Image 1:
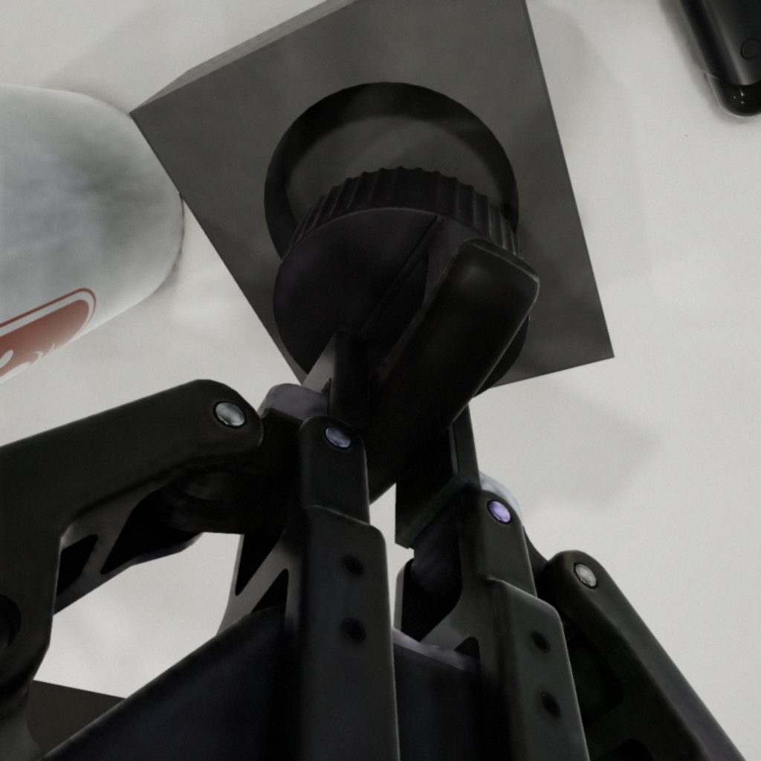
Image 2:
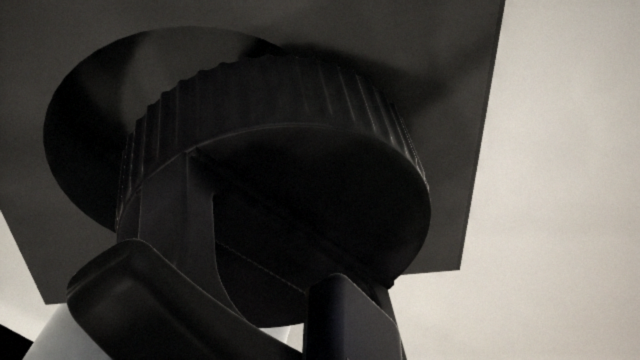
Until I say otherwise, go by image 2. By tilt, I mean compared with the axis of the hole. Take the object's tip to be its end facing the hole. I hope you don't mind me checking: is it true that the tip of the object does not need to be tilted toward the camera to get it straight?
Yes
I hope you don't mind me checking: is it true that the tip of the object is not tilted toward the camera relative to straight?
No
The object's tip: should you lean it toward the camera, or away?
away
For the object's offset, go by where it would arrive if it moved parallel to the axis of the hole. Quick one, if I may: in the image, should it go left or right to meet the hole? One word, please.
left
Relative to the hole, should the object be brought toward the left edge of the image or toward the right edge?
It should be brought toward the left edge.
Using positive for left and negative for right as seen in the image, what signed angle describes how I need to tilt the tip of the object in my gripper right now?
-4°
